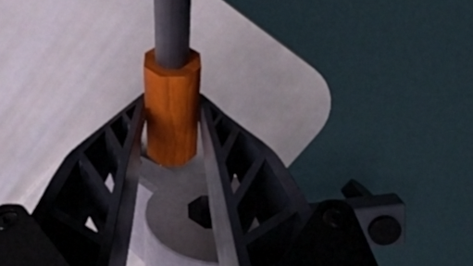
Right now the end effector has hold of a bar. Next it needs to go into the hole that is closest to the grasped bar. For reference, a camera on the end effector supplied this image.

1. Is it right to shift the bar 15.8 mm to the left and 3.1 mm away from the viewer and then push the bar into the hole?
Not yet. That move goes the wrong way. Tilt the bar's tail end 20 degrees away from the viewer, pivoting on its leading end. Shift the bar 15.8 mm to the right and 3.1 mm away from the viewer. Then slide it straight in.
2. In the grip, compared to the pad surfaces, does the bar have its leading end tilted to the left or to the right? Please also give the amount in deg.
0 degrees
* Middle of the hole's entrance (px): (213, 211)
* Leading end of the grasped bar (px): (172, 147)
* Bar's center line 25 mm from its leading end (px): (172, 93)
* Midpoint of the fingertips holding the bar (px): (172, 98)
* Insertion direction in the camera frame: [-0.02, 0.97, 0.26]
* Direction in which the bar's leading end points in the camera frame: [-0.01, 0.82, 0.58]
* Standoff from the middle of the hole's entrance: 27.3 mm
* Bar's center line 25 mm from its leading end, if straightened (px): (173, 79)
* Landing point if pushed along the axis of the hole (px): (171, 214)
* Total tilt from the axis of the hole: 20 degrees
